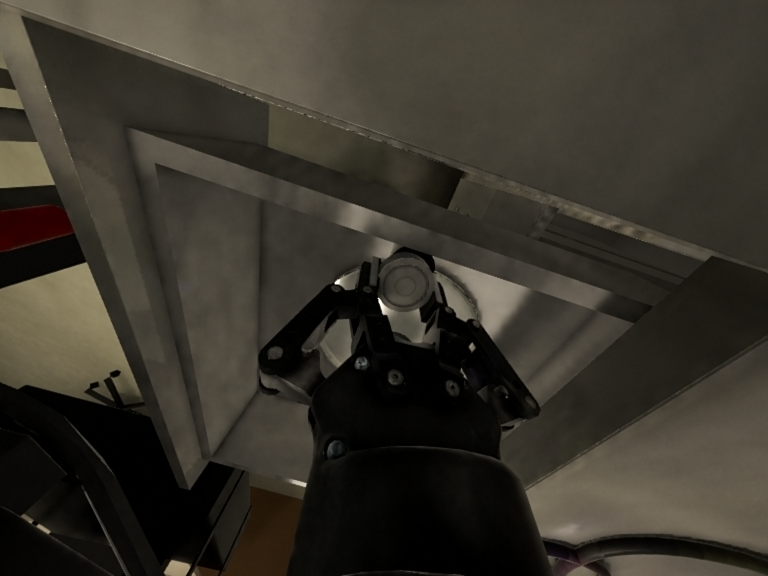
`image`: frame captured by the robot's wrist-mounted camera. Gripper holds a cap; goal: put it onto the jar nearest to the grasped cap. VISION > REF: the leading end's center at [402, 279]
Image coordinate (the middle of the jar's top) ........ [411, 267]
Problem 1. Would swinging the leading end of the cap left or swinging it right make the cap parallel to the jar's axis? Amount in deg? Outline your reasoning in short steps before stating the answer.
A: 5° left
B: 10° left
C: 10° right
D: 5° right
Leading end at [402, 279]
10 mm back along its center line: [404, 284]
If it were straight, that would be at [402, 285]
The difference has a component of 2.4 px right
At about 1.45 px/mm, that's 2.4 / 1.45 = 1.7 mm
Its tail end leans asin(1.7 / 10) = 10° that way, so its leading end points left
Answer: C
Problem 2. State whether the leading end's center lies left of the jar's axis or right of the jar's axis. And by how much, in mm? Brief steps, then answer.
Leading end at [402, 279], jar at [411, 267]
Gap along the axis ≈ 32.7 mm
Pushed straight on, it lands at [404, 262]
Its miss has a component of 7.3 px left
Scale that way ≈ 1.16 px/mm
Offset = 7.3 / 1.16 = 6.3 mm
Answer: 6.3 mm left
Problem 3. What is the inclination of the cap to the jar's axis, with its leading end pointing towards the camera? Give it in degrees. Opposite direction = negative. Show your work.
If it were straight, the cap would be seen about 27° from end-on
It's seen about 24° from end-on
Its tail end leans 27 - 24 = 3° closer to the camera, so its leading end points farther from the camera
Answer: -3
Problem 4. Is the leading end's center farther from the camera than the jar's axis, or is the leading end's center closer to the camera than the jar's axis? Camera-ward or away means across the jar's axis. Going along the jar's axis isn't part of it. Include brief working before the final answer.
Leading end at [402, 279], jar at [411, 267]
Gap along the axis ≈ 32.7 mm
Pushed straight on, it lands at [404, 262]
Its miss has a component of 5.2 px closer to the camera
Scale that way ≈ 1.07 px/mm
Offset = 5.2 / 1.07 = 4.9 mm
Answer: Closer
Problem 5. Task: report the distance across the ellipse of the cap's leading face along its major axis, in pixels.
56
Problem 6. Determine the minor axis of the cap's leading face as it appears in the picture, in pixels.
50
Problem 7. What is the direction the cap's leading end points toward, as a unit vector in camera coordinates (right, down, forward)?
[-0.06, -0.43, 0.90]
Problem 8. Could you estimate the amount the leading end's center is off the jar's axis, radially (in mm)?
7.9
